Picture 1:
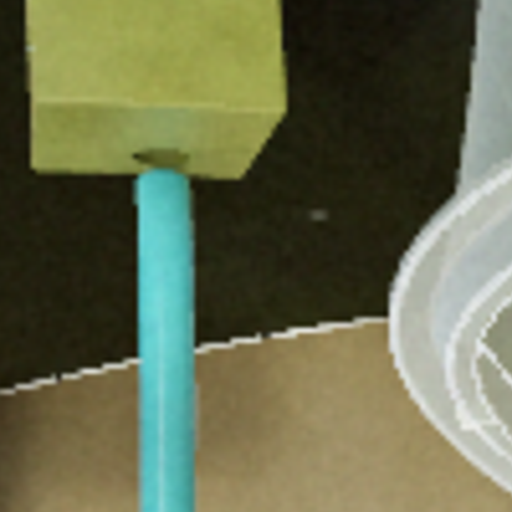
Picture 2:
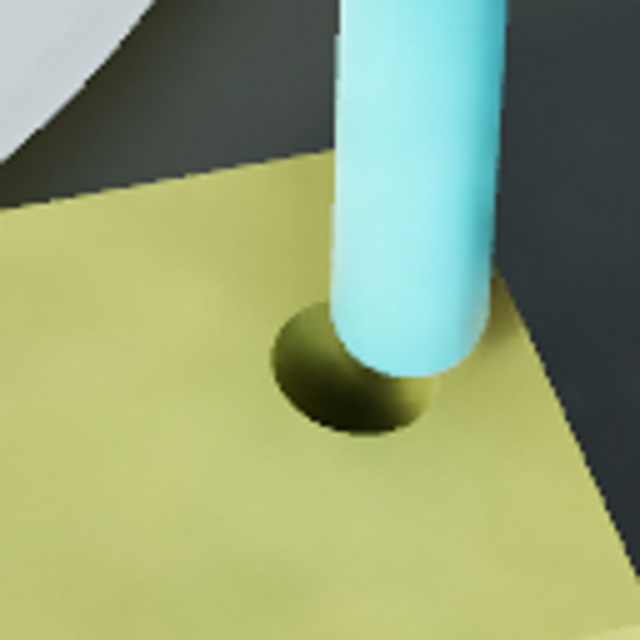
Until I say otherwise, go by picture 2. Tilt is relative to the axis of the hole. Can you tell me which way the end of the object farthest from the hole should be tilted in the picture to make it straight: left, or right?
Right
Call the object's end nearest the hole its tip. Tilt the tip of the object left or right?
Left
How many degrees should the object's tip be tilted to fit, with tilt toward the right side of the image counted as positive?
-7°
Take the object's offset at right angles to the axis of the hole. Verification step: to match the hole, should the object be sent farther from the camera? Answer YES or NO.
NO
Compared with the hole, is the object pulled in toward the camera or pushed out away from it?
Pushed out
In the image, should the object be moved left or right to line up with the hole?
Left
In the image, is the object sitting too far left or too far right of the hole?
Right
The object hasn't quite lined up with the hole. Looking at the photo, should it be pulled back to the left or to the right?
It should be pulled back to the left.
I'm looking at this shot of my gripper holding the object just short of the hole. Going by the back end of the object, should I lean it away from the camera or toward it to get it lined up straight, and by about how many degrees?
Away from the camera, 6°
